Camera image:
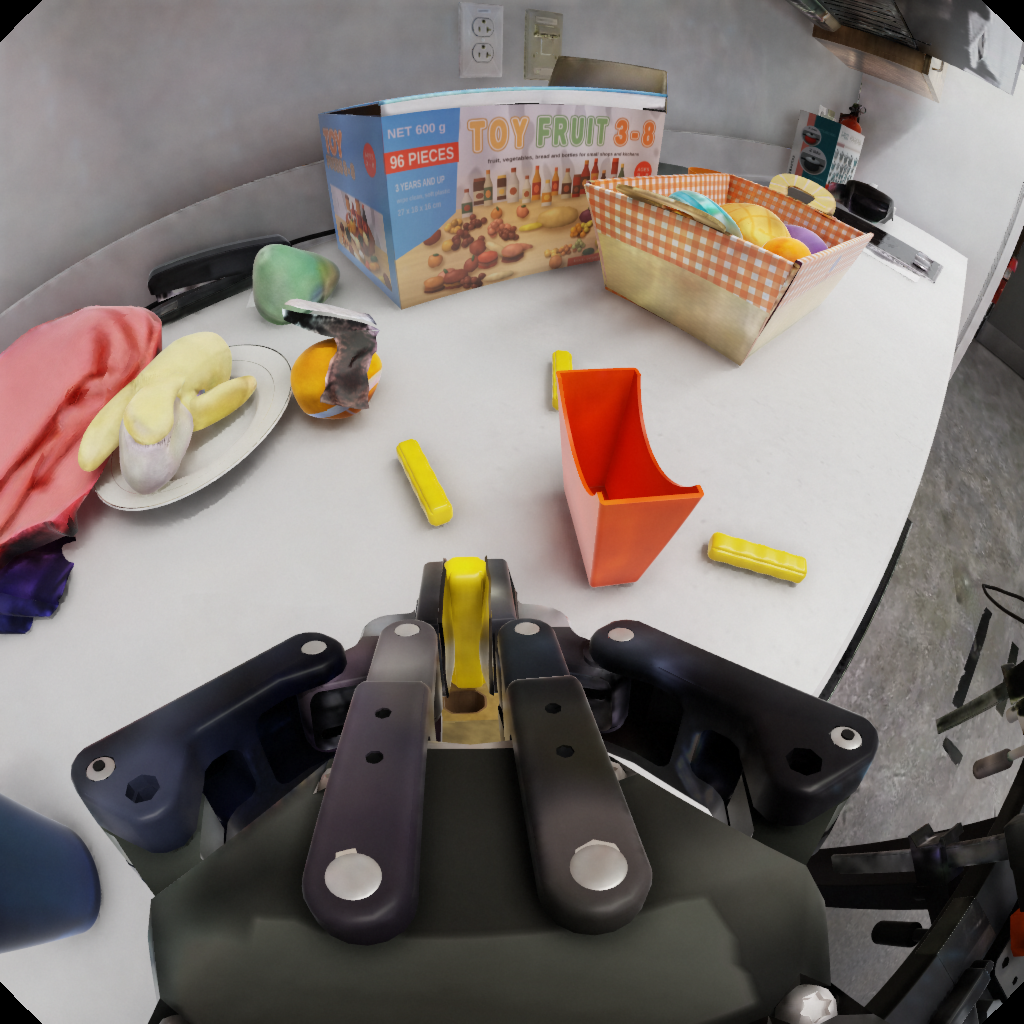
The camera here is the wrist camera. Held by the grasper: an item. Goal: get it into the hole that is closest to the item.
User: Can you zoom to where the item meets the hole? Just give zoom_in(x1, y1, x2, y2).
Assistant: zoom_in(380, 560, 580, 760)
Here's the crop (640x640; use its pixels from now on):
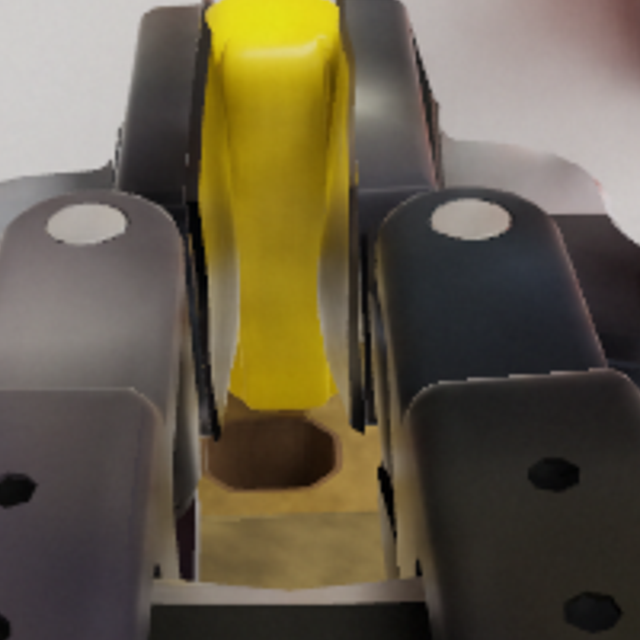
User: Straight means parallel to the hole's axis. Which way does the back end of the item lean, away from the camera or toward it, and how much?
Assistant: Toward the camera, 18 degrees.
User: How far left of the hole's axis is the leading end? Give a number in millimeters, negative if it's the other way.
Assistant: -2
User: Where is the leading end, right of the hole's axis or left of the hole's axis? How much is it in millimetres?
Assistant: 2 mm right
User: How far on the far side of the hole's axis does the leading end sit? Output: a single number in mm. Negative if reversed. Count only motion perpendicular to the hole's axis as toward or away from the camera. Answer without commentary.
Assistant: 9
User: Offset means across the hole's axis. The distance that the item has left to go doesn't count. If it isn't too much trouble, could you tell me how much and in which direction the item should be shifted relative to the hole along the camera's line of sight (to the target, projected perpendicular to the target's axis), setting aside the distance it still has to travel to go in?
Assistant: 9 mm toward the camera
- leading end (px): (286, 380)
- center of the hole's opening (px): (270, 454)
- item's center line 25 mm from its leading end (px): (279, 232)
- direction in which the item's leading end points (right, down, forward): [-0.04, 0.83, 0.56]
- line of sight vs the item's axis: 36°
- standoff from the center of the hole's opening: 3 mm
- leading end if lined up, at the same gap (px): (269, 431)
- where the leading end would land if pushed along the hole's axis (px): (286, 402)
